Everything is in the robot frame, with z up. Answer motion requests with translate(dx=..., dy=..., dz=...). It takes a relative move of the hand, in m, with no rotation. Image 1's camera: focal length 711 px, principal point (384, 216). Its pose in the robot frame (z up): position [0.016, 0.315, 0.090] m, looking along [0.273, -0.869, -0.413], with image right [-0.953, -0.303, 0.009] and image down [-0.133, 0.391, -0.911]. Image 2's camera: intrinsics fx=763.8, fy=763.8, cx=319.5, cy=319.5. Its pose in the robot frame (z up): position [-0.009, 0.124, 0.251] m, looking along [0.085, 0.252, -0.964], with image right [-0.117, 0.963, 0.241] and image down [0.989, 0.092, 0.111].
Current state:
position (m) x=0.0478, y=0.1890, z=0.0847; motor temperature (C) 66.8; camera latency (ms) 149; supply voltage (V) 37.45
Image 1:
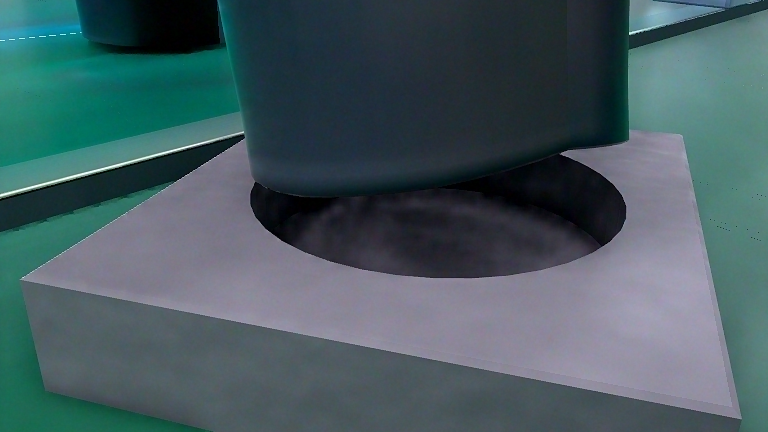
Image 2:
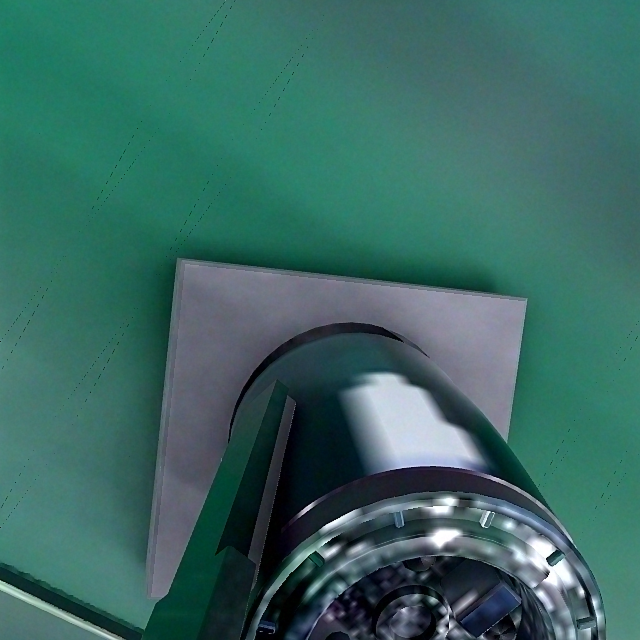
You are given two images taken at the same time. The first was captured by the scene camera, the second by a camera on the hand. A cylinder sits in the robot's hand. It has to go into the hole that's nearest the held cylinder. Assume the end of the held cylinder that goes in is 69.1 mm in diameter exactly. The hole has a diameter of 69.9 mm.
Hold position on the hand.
translate(dx=0.0000, dy=0.0000, dz=0.0000)
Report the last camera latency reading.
149 ms
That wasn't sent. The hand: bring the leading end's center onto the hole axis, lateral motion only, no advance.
translate(dx=-0.0003, dy=0.0006, dz=0.0000)
